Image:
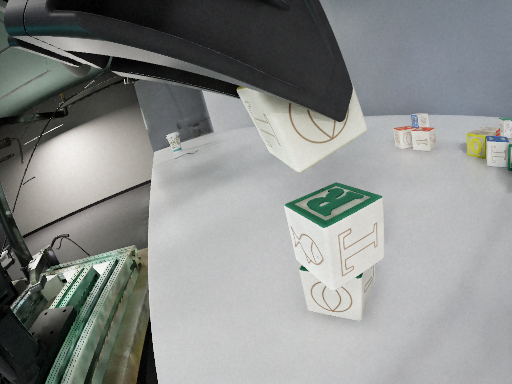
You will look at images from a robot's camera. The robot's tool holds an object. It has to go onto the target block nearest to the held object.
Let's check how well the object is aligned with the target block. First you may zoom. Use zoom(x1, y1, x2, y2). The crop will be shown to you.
zoom(210, 70, 430, 290)
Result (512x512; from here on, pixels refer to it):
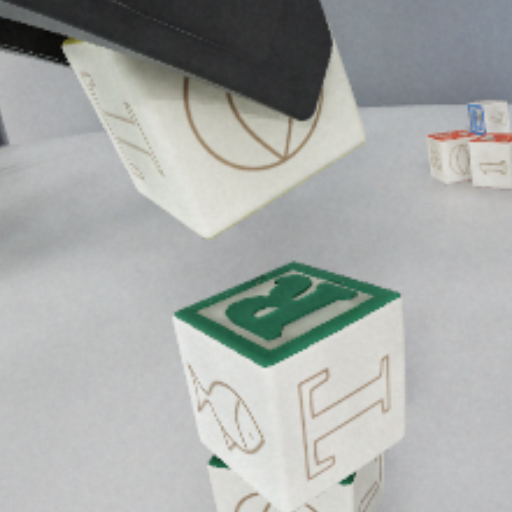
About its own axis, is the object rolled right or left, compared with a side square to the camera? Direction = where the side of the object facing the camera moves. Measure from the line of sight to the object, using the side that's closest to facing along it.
right
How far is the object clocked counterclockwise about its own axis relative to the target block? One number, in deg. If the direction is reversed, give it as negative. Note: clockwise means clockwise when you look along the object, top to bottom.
-9
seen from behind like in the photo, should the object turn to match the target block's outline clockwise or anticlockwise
anticlockwise
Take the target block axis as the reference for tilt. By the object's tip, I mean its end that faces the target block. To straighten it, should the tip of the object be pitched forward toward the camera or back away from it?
The tip should be pitched forward toward the camera.
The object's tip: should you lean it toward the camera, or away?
toward
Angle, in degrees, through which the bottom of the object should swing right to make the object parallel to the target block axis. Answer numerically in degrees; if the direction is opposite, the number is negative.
-10
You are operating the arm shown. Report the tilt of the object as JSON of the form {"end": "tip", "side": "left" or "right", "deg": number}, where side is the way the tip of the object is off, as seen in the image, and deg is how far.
{"end": "tip", "side": "right", "deg": 10}
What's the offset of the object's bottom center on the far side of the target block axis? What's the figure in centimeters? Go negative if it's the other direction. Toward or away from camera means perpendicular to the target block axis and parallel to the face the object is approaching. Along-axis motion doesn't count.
0.10
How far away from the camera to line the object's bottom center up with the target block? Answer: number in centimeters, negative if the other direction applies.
-0.10
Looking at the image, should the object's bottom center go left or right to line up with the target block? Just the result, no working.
right
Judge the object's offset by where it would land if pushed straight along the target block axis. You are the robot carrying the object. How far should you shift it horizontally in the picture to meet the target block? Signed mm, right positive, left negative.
+2.1 mm
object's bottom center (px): (245, 169)
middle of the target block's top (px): (282, 302)
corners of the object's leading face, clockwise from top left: (137, 193), (269, 116), (372, 142), (207, 245)
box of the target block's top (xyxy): [168, 258, 405, 367]
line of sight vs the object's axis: 67°
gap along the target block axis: 2.36 cm
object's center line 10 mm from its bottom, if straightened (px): (231, 108)
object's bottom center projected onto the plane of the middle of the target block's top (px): (270, 302)
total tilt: 16°
